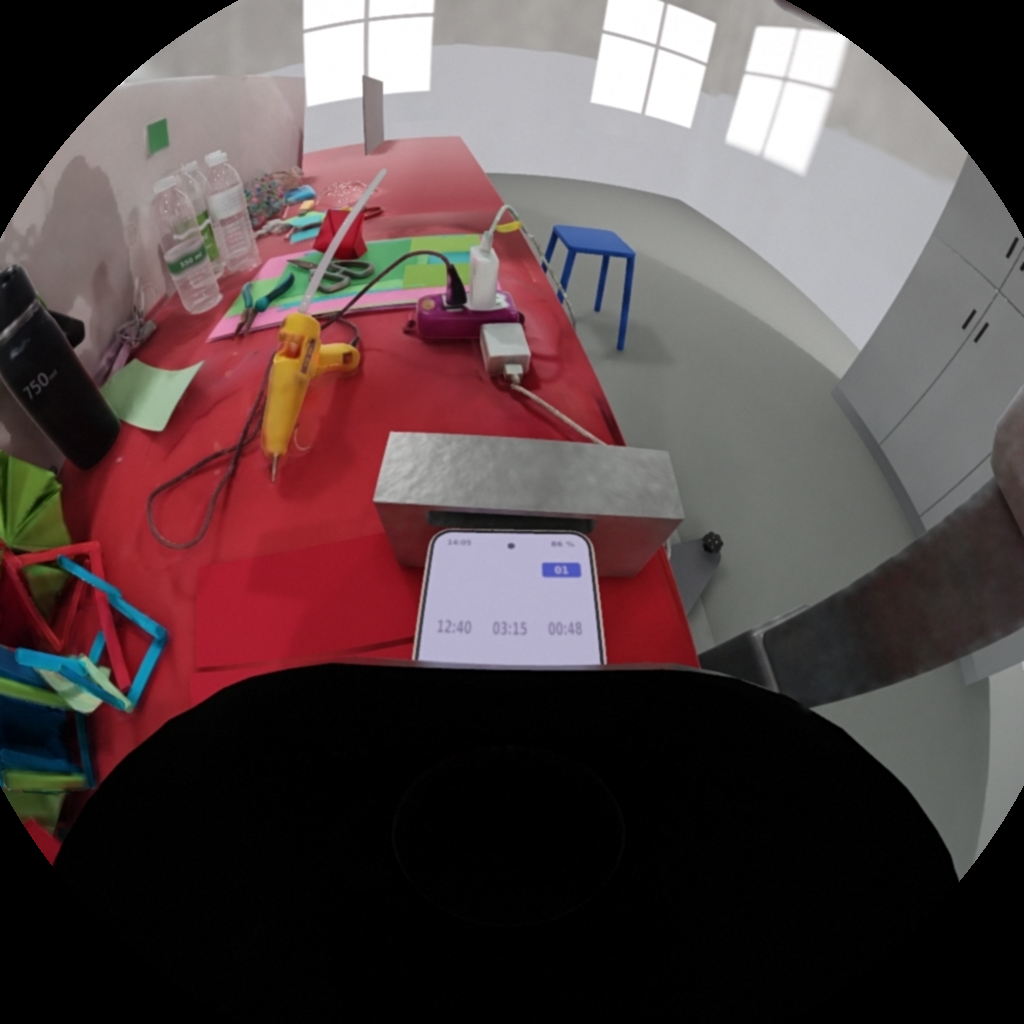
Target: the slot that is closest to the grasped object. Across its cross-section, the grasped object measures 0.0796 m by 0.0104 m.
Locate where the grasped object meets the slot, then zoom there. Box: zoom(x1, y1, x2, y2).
zoom(340, 450, 690, 800)
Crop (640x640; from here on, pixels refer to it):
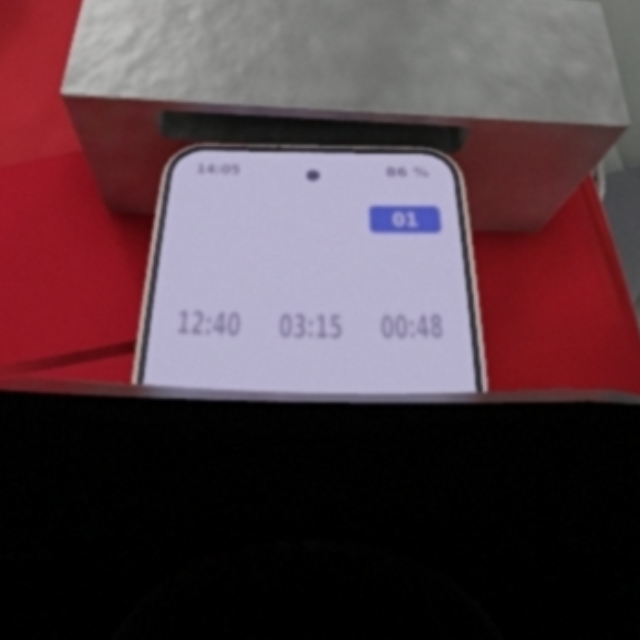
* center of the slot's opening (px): (313,133)
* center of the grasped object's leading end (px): (313,154)
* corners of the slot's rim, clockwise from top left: (155,109), (472,127), (458,154), (161,138)
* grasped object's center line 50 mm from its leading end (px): (310,324)
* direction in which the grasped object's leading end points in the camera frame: [0.01, -0.76, 0.64]
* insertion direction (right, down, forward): [0.01, -0.85, 0.52]
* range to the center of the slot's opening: 19.8 cm
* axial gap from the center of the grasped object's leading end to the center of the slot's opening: 4.7 mm
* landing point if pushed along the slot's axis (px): (313,139)
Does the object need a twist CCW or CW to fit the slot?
It needs a 4° twist CW.
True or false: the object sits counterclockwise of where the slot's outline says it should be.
True.
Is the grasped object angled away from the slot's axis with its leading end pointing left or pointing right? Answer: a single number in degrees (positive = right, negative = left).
0
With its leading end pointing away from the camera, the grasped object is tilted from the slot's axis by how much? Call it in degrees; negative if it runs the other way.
9
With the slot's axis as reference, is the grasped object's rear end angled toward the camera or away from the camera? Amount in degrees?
toward, 9°
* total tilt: 9°
